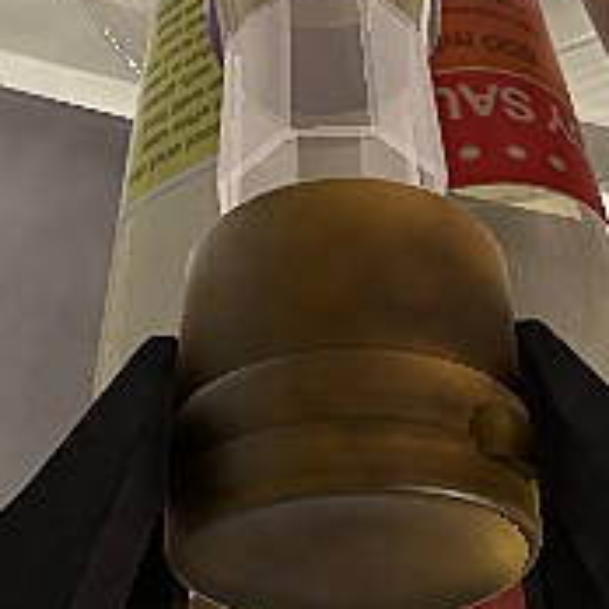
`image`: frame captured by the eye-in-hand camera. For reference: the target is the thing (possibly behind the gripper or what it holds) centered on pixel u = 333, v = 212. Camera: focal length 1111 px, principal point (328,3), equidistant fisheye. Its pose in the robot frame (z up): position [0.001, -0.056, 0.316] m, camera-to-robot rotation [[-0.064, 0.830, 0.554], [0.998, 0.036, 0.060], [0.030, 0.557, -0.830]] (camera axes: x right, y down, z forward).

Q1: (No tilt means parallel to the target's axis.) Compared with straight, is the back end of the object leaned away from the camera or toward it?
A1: Away from the camera
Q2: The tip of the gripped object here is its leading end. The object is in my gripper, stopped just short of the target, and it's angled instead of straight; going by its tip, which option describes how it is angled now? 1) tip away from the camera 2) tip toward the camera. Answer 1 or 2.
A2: 2
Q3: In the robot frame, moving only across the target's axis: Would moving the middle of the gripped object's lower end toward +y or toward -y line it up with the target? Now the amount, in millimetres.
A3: 1 mm -y
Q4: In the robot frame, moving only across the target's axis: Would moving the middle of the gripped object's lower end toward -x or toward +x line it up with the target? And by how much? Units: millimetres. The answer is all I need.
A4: 4 mm +x
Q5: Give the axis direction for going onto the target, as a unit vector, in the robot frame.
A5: [0.00, 0.00, -1.00]
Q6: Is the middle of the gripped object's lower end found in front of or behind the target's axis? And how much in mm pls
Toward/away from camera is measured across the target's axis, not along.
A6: 4 mm in front
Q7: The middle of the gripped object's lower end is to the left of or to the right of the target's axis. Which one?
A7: Right
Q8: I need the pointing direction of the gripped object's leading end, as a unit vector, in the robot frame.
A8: [-0.06, 0.01, -1.00]
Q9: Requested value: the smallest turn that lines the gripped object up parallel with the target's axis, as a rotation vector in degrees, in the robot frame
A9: [-1, -4, 0]
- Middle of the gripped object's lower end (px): (345,282)
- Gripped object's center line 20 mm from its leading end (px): (350,445)
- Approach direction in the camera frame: [-0.03, -0.56, 0.83]
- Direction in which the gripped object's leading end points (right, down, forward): [-0.01, -0.61, 0.79]
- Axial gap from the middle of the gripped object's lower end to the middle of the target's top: 15 mm
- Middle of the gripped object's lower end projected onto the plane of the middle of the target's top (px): (340,186)
